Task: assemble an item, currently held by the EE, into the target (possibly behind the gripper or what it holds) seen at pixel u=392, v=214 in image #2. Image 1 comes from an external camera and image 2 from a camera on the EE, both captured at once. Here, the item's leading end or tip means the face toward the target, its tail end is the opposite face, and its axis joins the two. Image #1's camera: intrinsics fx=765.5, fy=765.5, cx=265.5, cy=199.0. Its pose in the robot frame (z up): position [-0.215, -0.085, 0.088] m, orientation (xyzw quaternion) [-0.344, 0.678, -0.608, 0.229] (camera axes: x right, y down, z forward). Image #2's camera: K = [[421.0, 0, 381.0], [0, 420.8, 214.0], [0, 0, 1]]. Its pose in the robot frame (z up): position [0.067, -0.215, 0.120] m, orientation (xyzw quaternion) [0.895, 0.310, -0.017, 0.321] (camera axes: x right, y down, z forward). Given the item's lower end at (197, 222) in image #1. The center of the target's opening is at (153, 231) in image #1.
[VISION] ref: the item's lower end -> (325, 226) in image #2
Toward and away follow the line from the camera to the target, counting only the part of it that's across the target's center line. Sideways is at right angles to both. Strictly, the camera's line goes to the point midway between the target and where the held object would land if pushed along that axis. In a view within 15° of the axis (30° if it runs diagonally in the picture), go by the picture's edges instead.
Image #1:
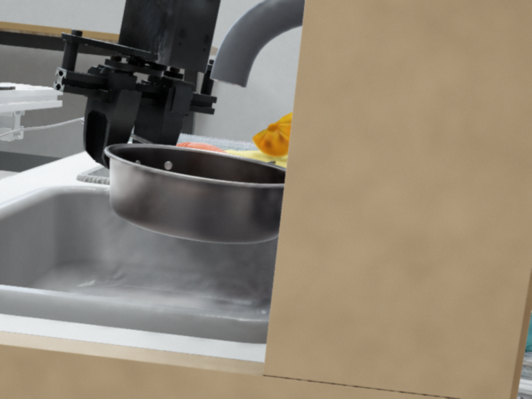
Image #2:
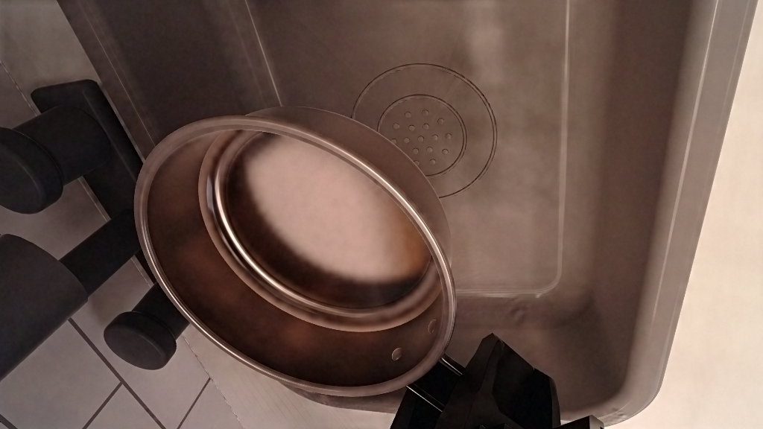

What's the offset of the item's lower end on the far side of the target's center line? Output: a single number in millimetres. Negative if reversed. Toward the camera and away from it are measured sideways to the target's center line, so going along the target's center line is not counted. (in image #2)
10.7

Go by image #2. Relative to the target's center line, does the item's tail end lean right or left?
Left
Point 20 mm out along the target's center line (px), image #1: (156, 191)
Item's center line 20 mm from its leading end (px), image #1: (203, 182)
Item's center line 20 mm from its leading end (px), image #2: (299, 264)
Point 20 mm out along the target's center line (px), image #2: (378, 252)
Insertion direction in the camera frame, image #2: [0.23, -0.56, 0.79]
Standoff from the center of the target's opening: 7.6 mm
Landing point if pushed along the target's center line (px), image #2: (332, 213)
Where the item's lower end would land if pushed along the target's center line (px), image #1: (196, 237)
